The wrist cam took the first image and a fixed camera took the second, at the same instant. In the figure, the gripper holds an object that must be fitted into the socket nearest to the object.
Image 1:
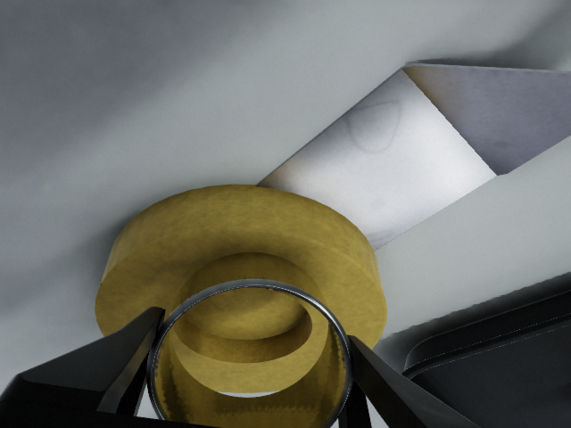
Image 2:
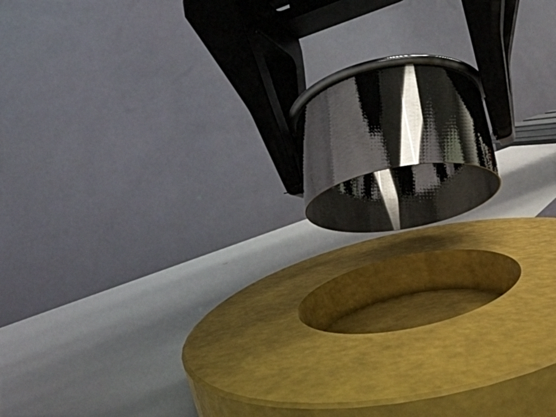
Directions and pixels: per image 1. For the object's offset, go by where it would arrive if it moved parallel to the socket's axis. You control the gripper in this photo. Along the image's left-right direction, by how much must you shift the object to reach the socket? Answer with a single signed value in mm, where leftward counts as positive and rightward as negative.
+3.1 mm
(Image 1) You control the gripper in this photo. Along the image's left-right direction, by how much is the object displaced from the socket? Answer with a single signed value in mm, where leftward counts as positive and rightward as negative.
-3.1 mm
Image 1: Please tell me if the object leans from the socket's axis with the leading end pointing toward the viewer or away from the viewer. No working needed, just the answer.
Away
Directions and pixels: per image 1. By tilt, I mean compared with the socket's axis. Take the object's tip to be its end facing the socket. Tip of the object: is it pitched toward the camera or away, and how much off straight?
Away, 30.1°
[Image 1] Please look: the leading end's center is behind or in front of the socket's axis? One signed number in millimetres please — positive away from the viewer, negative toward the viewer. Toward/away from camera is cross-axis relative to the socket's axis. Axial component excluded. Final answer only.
-30.5
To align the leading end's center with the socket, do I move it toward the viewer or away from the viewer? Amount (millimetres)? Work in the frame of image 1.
30.5 mm away
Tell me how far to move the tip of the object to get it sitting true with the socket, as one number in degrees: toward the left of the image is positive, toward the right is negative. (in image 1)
-1.5°
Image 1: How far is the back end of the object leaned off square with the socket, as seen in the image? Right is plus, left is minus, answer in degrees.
1.5°
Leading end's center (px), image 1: x=250, y=328
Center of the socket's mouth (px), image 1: x=243, y=328
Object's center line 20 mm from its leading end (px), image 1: x=251, y=353
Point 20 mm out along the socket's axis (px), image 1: x=241, y=366
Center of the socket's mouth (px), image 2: x=404, y=286
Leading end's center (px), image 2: x=401, y=202
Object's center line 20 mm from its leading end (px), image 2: x=392, y=148
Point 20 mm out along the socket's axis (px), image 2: x=389, y=223
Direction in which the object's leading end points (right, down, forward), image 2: [0.10, 0.94, -0.34]
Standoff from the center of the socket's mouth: 19.3 mm
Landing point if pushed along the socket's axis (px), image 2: x=413, y=255
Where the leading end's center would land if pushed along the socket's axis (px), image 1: x=251, y=290
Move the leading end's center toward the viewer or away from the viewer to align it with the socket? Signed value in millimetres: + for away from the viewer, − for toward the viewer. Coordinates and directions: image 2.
-30.3
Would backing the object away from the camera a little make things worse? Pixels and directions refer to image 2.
Yes
